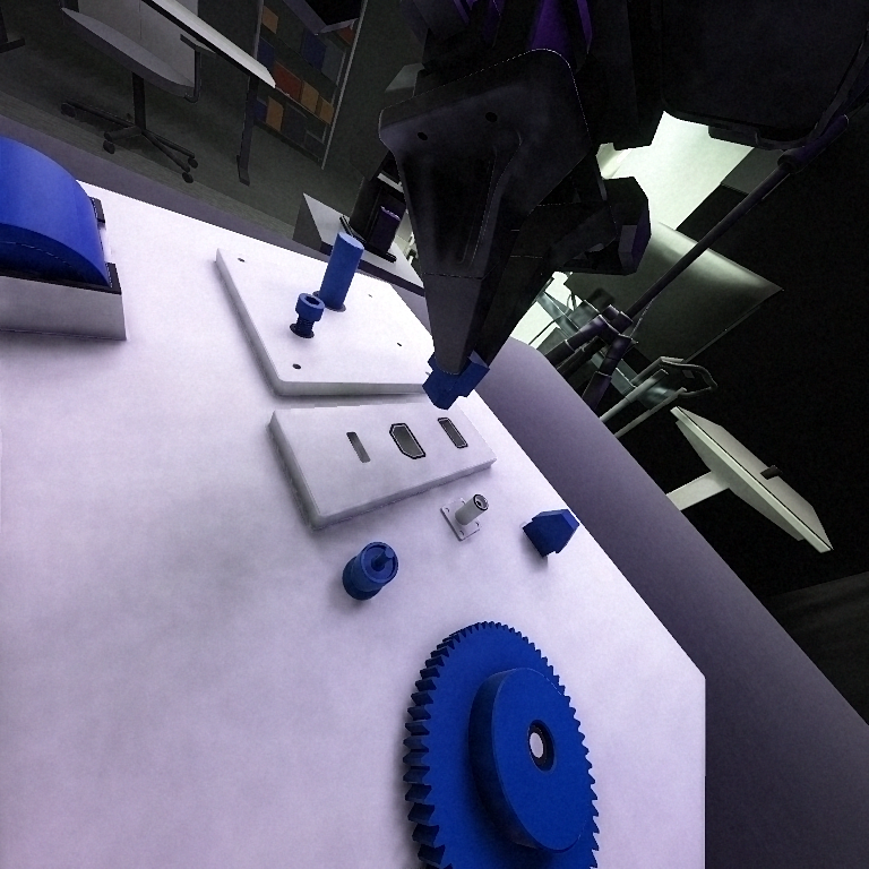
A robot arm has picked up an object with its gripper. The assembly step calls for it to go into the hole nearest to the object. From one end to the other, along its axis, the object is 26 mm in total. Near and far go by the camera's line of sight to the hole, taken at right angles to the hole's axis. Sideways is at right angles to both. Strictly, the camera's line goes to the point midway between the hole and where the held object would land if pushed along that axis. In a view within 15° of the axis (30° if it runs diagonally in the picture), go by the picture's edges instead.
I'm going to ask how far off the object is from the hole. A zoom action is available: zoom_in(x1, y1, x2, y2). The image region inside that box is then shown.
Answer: zoom_in(350, 350, 480, 480)
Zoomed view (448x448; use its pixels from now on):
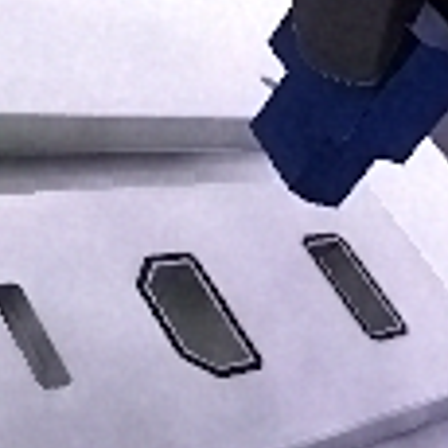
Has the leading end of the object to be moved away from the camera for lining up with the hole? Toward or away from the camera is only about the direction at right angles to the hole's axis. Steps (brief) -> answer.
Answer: Lower end at (289, 162), hole at (194, 313)
Gap along the axis ≈ 27.0 mm
Pushed straight in, it lands at (195, 289)
Its miss has a component of 20.1 px away from the camera
Scale that way ≈ 4.31 px/mm
Offset = 20.1 / 4.31 = 4.7 mm
So: No
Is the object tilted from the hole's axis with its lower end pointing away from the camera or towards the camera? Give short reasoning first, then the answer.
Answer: Lower end at (289, 162)
10 mm back along its center line: (332, 104)
If it were straight, that would be at (330, 106)
The difference has a component of 3.7 px away from the camera
At about 3.45 px/mm, that's 3.7 / 3.45 = 1.1 mm
Its rear end leans asin(1.1 / 10) = 6° that way, so its lower end points towards the camera
So: Towards
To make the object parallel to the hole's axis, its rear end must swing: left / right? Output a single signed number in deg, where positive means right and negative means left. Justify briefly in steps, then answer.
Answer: Lower end at (289, 162)
10 mm back along its center line: (332, 104)
If it were straight, that would be at (330, 106)
The difference has a component of 0.4 px right
At about 7.85 px/mm, that's 0.4 / 7.85 = 0.1 mm
Its rear end leans asin(0.1 / 10) = 1° that way, so its lower end points left
So: -1
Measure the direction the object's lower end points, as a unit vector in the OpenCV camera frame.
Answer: [-0.55, 0.67, 0.49]
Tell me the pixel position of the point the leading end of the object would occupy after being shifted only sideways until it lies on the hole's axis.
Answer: (290, 185)
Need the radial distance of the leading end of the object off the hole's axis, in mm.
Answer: 5.1 mm
